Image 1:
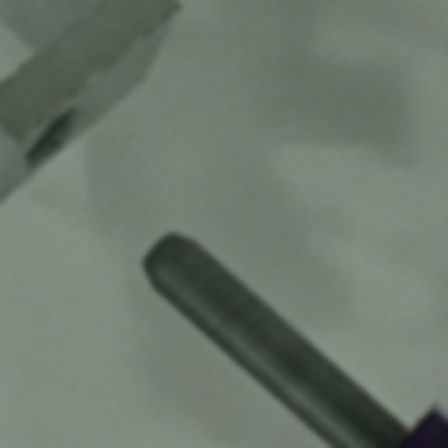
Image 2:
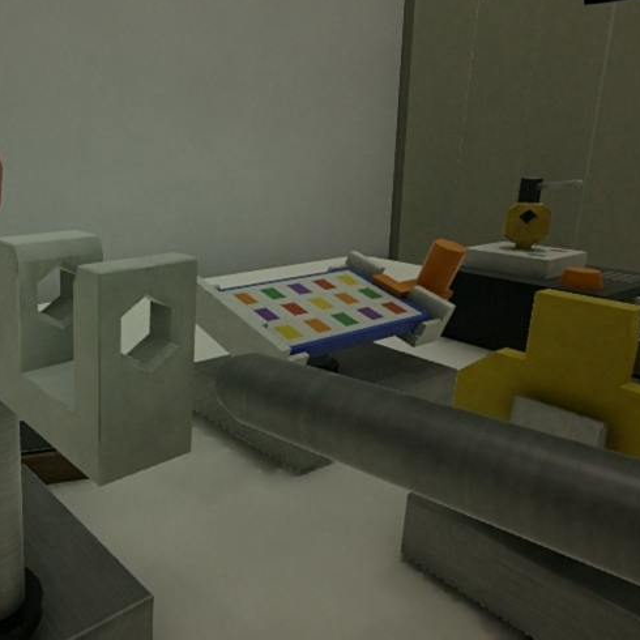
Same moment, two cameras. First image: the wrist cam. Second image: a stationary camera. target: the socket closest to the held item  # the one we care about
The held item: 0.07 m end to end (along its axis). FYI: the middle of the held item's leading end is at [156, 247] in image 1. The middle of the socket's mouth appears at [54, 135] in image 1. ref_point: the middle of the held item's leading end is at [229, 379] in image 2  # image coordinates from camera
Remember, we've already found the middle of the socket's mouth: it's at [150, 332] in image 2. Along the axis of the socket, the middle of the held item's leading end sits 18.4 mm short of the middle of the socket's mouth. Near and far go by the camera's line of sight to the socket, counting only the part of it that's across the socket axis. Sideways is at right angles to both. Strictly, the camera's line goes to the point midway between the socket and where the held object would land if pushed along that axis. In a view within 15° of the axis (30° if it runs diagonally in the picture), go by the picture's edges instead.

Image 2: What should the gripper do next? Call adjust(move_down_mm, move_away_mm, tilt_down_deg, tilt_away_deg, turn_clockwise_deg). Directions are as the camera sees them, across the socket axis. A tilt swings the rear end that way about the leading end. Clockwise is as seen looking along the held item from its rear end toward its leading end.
adjust(-1.5, 2.9, 4, -3, 0)
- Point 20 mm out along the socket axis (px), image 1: [173, 244]
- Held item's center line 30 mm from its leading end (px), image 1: [338, 410]
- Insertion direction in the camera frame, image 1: [-0.74, -0.66, 0.17]
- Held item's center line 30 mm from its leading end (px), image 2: [561, 493]
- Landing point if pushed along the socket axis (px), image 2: [132, 336]
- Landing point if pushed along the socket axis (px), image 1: [48, 149]
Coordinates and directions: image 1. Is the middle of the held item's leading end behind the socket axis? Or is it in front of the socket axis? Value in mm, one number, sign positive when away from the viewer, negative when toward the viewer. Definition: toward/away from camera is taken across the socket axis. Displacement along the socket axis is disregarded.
3
